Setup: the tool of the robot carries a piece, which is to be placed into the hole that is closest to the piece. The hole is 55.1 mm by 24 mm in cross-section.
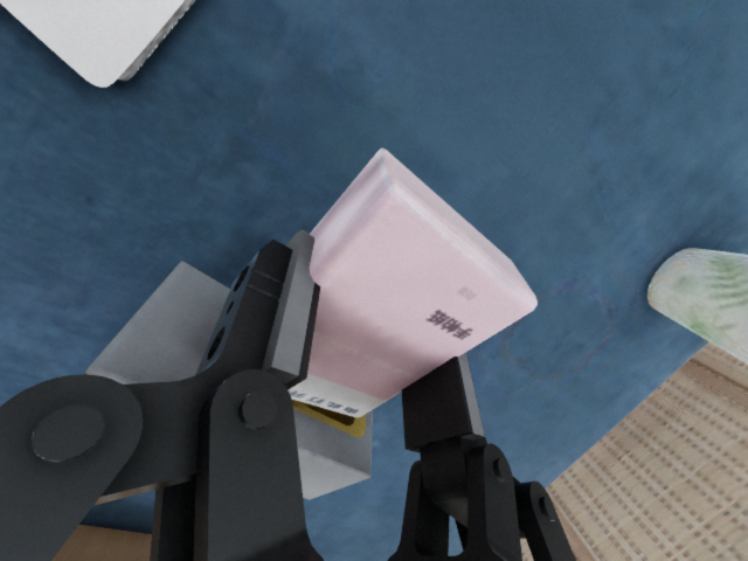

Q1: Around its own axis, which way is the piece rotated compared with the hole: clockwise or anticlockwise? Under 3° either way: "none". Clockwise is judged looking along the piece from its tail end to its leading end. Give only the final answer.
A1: anticlockwise
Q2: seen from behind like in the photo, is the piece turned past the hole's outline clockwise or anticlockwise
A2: anticlockwise
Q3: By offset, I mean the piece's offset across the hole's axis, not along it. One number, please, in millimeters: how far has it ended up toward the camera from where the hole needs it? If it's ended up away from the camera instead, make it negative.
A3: +7.6 mm
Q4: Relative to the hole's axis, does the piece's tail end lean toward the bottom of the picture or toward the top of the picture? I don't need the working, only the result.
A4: up
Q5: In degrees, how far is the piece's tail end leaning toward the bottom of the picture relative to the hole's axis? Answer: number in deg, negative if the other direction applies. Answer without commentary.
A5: -4
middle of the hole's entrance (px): [302, 371]
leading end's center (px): [299, 374]
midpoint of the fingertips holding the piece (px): [369, 308]
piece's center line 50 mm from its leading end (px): [398, 289]
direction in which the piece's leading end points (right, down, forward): [-0.65, 0.61, 0.46]
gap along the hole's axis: 6.5 mm
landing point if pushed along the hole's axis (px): [288, 382]
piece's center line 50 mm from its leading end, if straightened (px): [406, 300]
